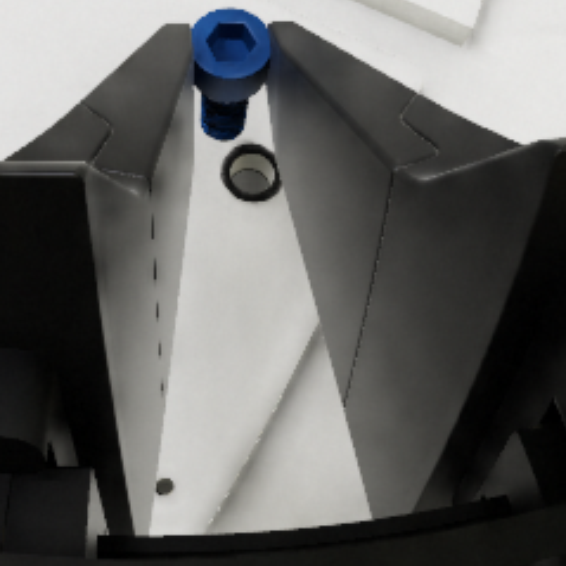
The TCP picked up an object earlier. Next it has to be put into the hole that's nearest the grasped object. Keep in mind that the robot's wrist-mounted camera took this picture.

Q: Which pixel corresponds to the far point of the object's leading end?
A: (226, 102)
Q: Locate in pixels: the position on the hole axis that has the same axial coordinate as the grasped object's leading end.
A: (259, 141)
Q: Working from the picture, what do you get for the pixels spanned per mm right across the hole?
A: 5.1
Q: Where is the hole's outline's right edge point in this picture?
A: (274, 176)
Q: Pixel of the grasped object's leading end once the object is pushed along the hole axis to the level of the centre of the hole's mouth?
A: (219, 154)
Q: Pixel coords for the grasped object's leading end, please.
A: (222, 122)
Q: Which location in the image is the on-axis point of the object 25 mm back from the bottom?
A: (229, 51)
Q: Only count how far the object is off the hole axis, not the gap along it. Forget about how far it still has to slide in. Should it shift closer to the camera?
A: Yes
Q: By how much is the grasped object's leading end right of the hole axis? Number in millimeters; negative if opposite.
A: -7.1
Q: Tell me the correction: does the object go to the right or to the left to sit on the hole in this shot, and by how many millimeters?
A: To the right, 7.1 millimeters
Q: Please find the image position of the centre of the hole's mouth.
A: (252, 172)
